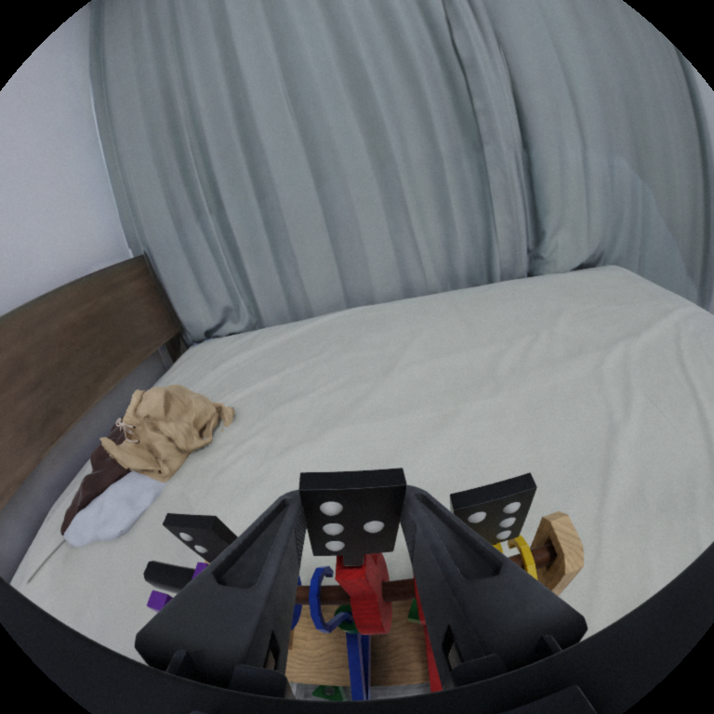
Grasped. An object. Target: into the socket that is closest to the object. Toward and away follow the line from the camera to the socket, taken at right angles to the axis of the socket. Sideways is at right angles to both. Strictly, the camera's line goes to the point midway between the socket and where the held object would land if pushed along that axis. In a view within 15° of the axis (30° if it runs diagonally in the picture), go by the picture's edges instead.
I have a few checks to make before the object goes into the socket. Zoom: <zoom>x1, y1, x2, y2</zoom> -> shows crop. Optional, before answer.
<zoom>290, 520, 390, 620</zoom>
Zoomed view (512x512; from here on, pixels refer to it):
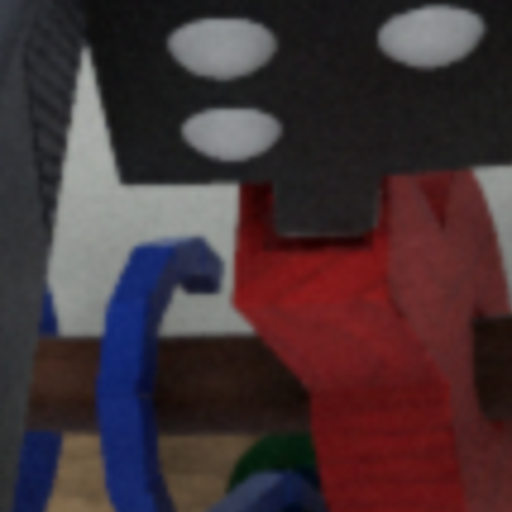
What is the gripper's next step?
Tilt the object's back end 12.4° to the left and 7.2° further from the camera, pivoting on its leading end. Twist it 5.3° clockwise, as seen from its back end. Shift the object 1 mm to the left and 7 mm further from the camera. Then slide it straight in.
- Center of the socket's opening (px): (311, 215)
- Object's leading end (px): (325, 220)
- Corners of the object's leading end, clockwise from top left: (280, 202), (366, 197), (370, 238), (283, 243)
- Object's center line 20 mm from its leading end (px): (324, 111)
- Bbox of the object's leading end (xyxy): [280, 197, 370, 243]
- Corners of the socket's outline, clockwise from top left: (259, 186), (367, 178), (366, 245), (255, 252)
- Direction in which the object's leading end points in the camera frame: [-0.01, 0.89, 0.45]
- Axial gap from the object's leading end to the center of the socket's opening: 12 mm
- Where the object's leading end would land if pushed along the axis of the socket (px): (359, 270)
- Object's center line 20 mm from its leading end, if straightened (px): (254, 113)
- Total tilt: 14.3°
